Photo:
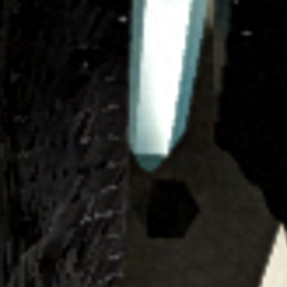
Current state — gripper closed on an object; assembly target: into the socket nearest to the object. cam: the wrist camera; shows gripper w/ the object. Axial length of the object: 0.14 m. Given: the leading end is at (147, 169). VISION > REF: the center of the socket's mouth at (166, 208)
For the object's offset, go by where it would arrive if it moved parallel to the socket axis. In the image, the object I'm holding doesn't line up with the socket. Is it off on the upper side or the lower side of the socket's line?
upper
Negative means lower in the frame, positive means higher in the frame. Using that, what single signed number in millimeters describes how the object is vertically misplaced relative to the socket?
+4.7 mm
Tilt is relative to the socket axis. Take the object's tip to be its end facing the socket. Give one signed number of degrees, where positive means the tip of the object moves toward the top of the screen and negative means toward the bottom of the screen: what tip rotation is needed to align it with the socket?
6
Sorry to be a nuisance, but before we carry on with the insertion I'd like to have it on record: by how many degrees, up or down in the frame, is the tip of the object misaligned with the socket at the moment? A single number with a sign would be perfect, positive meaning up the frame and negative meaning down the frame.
-6°
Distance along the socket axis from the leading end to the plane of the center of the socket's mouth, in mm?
Hard to tell when looking along the axis: probably 0 to 10 mm. A look from the side would settle it.
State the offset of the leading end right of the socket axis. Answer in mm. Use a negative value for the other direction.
-2.7
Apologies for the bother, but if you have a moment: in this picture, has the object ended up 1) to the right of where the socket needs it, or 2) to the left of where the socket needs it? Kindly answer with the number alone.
2
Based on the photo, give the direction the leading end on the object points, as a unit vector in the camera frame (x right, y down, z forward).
[-0.06, 0.53, 0.84]
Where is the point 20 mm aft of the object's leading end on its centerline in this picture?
(154, 106)
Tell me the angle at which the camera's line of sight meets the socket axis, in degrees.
13
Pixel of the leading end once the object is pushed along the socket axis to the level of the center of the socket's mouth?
(147, 174)
